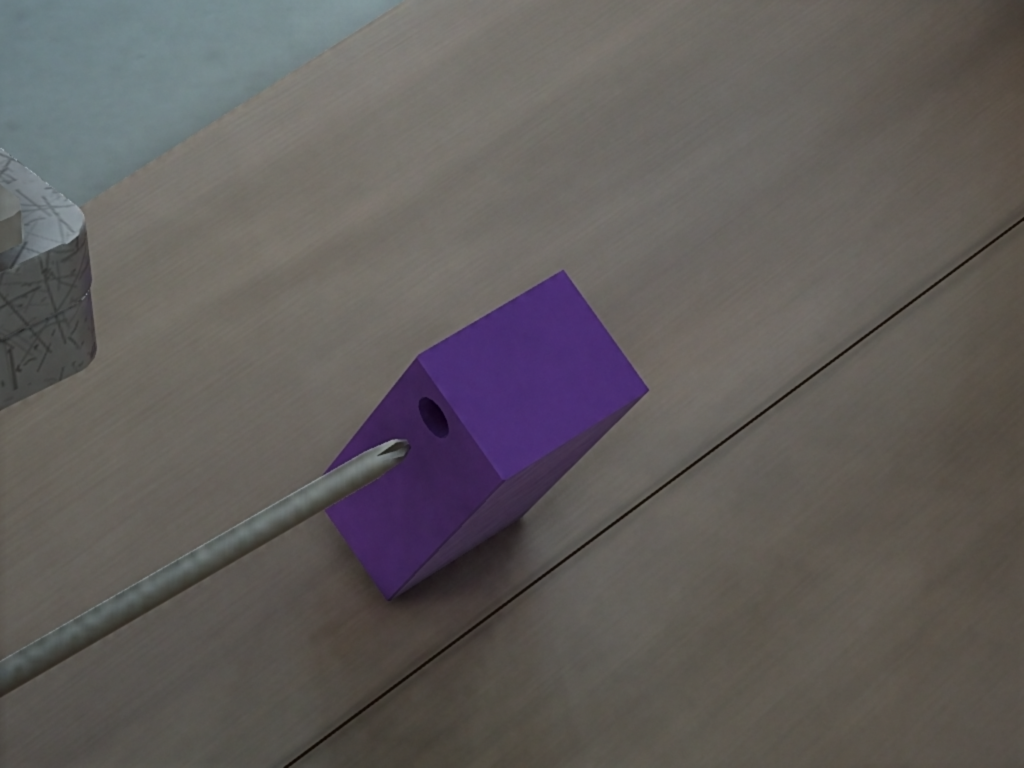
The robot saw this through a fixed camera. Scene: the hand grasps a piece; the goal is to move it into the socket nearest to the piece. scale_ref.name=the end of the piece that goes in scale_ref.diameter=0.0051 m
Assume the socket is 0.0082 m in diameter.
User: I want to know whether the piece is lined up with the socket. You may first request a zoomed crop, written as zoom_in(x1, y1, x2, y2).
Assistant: zoom_in(240, 260, 520, 540)
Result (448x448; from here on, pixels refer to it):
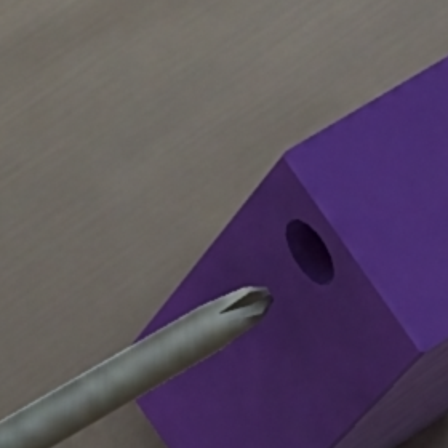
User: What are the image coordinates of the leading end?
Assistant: [269, 294]
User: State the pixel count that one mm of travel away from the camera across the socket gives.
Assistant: 4.1
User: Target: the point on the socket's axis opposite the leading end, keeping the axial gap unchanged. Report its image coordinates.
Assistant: [260, 282]
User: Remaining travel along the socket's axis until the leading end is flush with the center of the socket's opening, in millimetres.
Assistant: 7 mm
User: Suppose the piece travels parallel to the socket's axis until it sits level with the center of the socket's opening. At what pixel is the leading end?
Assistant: [318, 264]
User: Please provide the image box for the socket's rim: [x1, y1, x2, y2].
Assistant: [285, 219, 334, 285]
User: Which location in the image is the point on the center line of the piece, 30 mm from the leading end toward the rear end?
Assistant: [50, 420]
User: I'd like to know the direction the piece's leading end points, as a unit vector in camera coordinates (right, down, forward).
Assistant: [0.76, -0.44, 0.48]
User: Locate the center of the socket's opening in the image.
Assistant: [309, 252]
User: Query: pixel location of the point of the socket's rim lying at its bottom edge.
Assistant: [329, 284]
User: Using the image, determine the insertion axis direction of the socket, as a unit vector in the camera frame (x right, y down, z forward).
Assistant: [0.75, -0.45, 0.48]
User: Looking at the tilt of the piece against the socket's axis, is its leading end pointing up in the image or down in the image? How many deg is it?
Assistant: down, 1°
